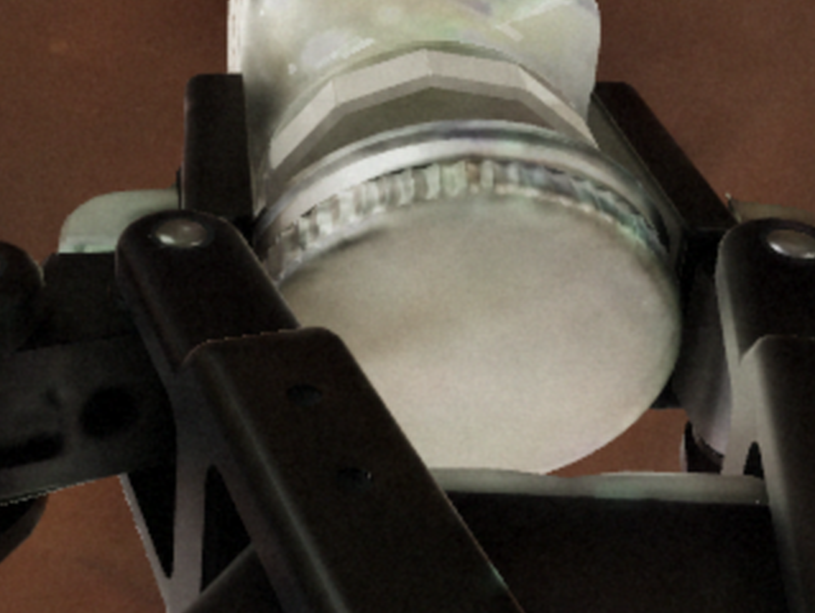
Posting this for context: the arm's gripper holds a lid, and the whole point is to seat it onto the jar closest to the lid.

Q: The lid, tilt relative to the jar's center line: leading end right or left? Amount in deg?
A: Right, 3.9°
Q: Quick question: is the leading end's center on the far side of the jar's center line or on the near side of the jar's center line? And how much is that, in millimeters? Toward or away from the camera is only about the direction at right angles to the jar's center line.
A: Far side, 1.8 mm
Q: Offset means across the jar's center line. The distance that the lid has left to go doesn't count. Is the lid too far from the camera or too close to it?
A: Too far from the camera, by 1.8 mm.
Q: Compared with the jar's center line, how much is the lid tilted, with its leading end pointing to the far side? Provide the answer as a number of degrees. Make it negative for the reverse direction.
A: -12.3
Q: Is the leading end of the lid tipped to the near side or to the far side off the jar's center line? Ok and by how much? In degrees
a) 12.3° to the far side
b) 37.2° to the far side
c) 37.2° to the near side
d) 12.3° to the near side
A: d
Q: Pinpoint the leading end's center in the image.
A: (447, 283)
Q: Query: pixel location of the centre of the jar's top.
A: (437, 240)
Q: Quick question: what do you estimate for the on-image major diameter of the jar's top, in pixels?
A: 361 px
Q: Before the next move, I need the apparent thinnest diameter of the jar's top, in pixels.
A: 309 px
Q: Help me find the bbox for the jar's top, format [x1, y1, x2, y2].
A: [257, 76, 616, 388]
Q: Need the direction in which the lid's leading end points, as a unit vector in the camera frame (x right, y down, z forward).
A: [0.02, -0.57, 0.82]
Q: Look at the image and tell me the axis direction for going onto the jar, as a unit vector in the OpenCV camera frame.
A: [0.02, -0.37, 0.93]
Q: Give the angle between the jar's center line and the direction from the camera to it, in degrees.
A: 31.8°
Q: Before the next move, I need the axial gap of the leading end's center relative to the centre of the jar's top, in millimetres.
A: 5.7 mm
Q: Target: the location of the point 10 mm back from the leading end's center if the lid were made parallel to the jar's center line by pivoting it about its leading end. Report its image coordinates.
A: (464, 340)
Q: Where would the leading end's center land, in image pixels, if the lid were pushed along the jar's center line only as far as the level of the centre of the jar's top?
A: (439, 254)
